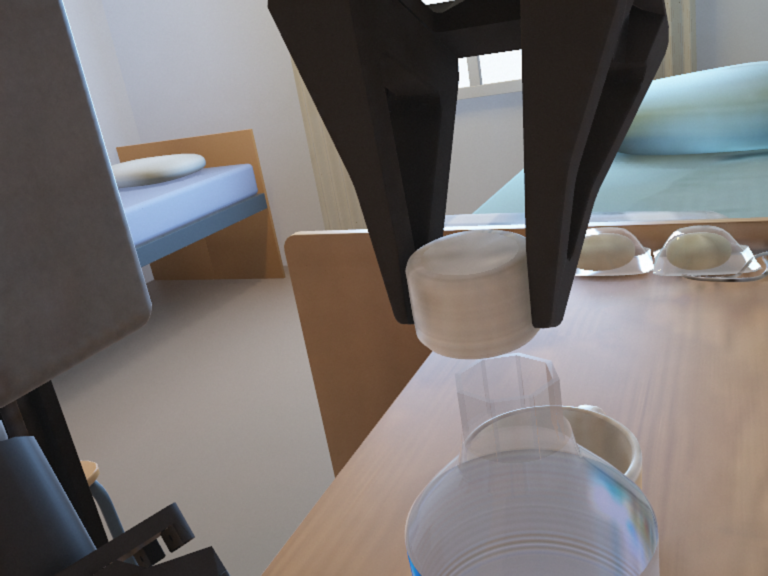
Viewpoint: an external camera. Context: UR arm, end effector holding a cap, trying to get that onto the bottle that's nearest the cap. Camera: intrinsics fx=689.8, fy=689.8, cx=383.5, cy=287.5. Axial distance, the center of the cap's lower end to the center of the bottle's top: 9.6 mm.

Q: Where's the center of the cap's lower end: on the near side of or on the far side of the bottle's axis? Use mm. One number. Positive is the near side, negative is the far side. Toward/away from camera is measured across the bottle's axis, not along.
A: -6.0
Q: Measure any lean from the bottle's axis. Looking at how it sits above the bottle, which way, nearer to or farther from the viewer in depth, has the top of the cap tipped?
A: Toward the viewer
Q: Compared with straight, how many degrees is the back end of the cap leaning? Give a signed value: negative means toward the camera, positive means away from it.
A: -7°
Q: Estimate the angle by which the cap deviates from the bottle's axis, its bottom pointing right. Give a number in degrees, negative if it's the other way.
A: 1
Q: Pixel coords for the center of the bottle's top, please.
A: (505, 376)
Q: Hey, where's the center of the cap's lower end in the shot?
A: (480, 328)
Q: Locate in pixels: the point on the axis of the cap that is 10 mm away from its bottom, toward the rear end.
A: (474, 290)
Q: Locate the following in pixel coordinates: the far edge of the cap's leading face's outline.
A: (477, 301)
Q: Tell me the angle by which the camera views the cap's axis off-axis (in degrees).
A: 60
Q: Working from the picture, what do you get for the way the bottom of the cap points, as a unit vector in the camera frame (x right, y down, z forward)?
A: [0.19, 0.88, 0.43]
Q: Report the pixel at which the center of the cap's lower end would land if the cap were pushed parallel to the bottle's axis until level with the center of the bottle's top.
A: (485, 366)
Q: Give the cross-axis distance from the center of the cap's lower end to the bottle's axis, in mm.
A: 7.3
